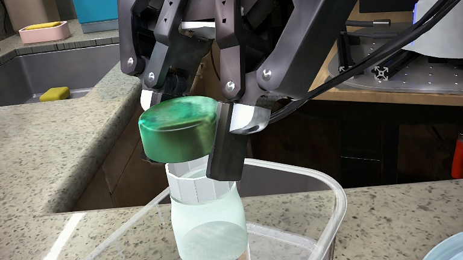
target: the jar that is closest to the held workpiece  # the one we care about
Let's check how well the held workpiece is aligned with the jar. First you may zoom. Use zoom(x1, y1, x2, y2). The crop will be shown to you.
zoom(90, 90, 260, 260)
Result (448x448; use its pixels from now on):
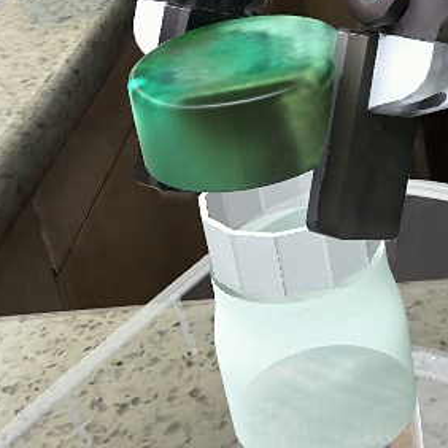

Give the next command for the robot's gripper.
Move the held workpiece 4.6 mm to the right and 7.1 mm further from the camera. Then guide it straight on.

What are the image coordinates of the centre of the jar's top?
(285, 189)

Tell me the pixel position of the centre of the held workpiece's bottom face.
(251, 138)

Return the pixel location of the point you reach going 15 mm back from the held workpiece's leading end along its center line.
(237, 67)

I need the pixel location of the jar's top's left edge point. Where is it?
(198, 206)

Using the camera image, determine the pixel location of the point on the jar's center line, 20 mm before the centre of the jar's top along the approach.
(269, 101)

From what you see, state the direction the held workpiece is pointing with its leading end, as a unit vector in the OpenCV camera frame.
[0.13, 0.90, 0.42]

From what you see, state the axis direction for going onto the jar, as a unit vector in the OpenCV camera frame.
[0.13, 0.90, 0.42]

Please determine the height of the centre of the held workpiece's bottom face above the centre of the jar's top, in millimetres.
16.2 mm

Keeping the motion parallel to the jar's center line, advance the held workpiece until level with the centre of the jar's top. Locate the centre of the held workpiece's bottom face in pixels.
(265, 210)
